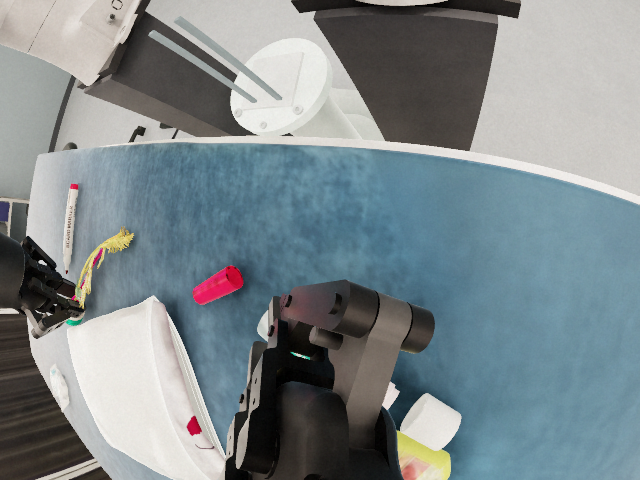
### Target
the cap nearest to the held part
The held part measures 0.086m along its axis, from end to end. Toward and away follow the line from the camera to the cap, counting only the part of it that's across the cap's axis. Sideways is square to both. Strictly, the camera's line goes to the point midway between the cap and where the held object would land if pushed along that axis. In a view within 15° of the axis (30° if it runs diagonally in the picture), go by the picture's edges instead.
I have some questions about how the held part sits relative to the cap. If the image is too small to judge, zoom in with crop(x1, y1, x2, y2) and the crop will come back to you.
crop(340, 370, 440, 470)
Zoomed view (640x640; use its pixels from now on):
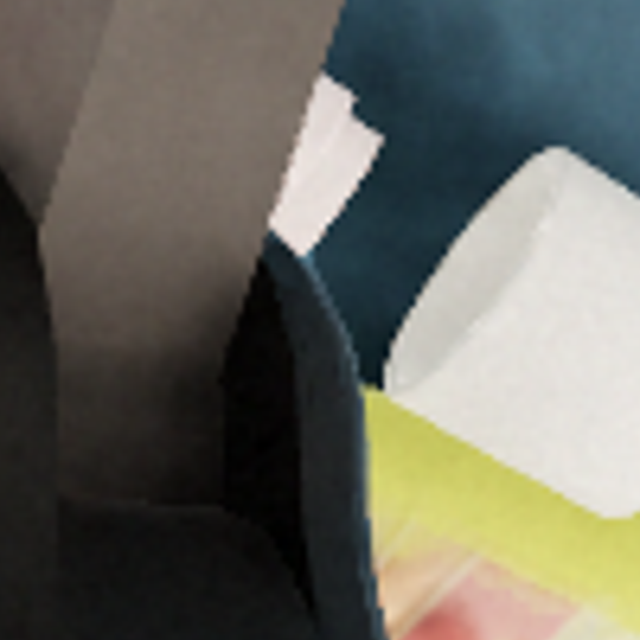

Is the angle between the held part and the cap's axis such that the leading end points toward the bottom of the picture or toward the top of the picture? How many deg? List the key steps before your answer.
Leading end at [315, 227]
10 mm back along its center line: [220, 163]
If it were straight, that would be at [220, 165]
The difference has a component of 2.0 px toward the top of the picture
At about 11.71 px/mm, that's 2.0 / 11.71 = 0.2 mm
Its back end leans asin(0.2 / 10) = 1° that way, so its leading end points toward the bottom of the picture
Final answer: Down, 1 degree

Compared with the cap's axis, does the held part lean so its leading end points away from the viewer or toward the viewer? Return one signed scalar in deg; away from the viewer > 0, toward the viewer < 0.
-5
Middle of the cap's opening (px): [473, 271]
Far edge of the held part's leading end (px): [310, 222]
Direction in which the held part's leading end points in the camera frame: [0.77, 0.47, -0.43]
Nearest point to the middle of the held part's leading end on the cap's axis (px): [337, 186]
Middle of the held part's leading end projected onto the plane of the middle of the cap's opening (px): [454, 314]
